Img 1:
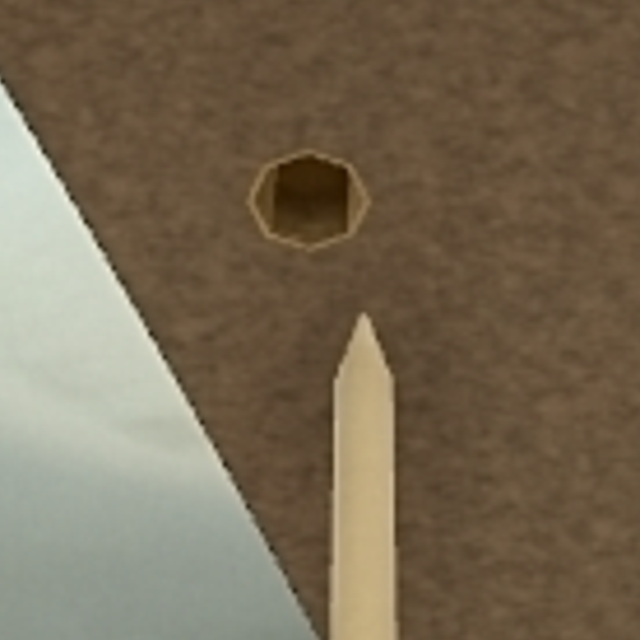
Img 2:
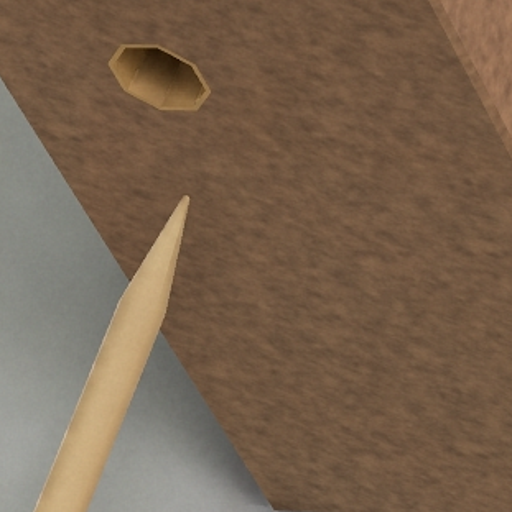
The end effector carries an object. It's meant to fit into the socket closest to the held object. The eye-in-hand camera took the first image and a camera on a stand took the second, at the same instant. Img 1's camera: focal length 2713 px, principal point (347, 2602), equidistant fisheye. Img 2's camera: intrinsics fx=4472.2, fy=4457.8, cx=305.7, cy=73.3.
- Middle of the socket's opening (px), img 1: (308, 200)
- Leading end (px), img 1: (363, 316)
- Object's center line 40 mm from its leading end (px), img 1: (363, 552)
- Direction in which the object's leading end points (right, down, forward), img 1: [0.00, -0.97, 0.26]
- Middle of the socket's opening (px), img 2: (159, 77)
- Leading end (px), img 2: (186, 197)
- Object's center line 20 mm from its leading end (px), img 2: (111, 382)
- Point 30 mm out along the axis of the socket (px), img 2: (40, 342)
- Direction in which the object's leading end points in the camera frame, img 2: [0.31, -0.80, 0.51]
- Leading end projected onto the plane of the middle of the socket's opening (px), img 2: (207, 149)
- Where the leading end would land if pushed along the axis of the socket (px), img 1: (364, 292)
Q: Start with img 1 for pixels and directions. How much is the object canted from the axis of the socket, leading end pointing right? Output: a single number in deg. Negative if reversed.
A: -1
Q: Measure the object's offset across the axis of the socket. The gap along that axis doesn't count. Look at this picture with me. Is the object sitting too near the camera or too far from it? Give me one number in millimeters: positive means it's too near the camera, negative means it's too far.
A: -9 mm
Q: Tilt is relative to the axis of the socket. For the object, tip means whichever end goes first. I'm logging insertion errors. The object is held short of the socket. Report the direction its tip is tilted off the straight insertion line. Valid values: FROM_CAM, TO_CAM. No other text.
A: TO_CAM
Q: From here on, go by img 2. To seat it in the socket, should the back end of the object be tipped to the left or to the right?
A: left
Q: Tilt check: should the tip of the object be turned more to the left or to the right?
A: right
